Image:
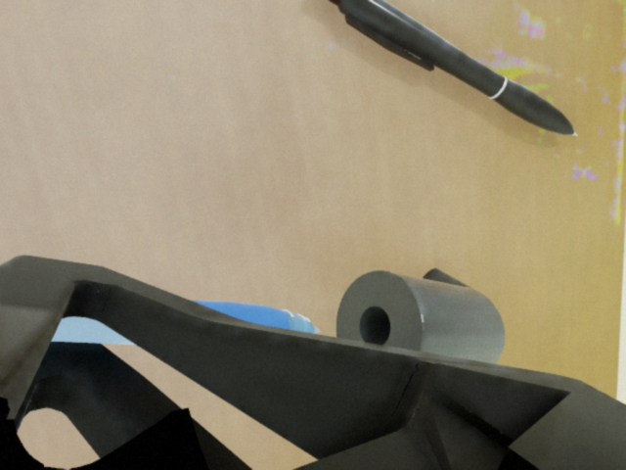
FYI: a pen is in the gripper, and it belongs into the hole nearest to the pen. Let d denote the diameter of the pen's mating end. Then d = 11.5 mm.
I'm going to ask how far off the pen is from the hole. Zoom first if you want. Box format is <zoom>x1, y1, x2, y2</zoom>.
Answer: <zoom>230, 250, 400, 420</zoom>
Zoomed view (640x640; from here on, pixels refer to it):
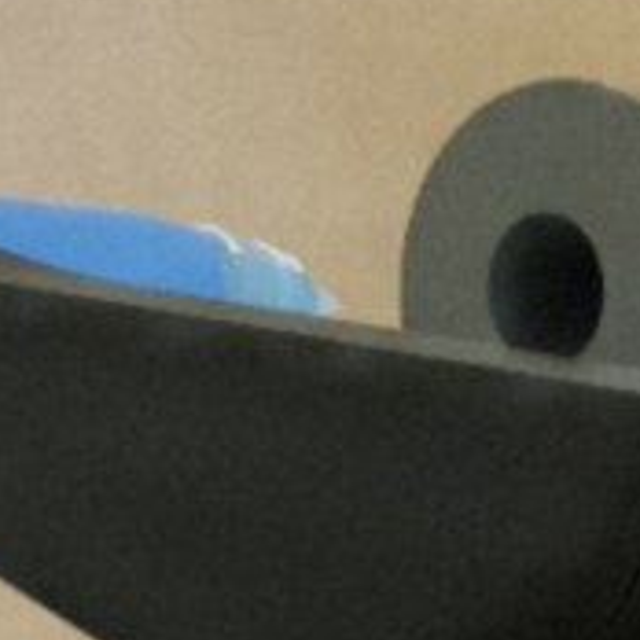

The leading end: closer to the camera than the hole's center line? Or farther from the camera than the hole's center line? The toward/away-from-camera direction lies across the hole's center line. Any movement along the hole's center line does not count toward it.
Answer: Farther

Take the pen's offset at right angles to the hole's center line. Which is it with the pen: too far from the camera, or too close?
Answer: Too far from the camera, 6 mm.

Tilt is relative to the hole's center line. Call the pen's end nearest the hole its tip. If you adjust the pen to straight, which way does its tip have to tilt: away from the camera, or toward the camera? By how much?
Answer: Toward the camera, 10 degrees

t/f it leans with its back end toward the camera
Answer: true

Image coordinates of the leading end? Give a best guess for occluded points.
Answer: [335, 303]

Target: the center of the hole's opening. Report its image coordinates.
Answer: [543, 288]

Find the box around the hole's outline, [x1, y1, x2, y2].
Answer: [487, 211, 604, 368]

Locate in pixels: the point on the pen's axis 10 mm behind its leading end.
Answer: [254, 299]

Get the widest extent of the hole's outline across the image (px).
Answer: 157 px

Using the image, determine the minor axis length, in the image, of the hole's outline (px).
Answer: 116 px

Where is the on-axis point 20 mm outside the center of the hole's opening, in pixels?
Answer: [374, 279]

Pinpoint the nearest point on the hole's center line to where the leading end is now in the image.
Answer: [387, 280]

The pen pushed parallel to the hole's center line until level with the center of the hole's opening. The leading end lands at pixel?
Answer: [491, 309]

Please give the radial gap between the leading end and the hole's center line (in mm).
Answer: 6 mm
